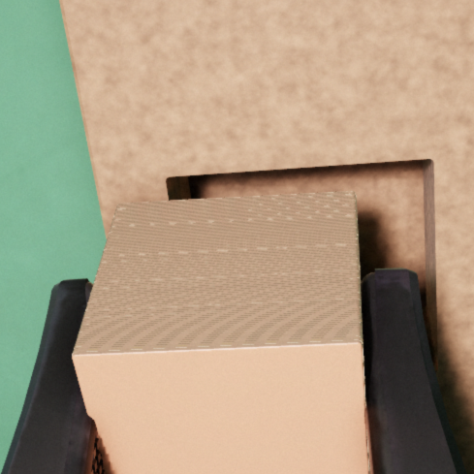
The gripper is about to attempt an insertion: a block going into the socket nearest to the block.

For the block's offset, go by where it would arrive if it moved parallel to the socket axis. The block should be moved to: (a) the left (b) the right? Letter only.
b

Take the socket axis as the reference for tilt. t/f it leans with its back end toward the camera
false

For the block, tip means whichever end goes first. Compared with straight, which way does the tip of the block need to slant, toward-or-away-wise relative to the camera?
Away from the camera

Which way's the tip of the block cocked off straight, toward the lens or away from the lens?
Toward
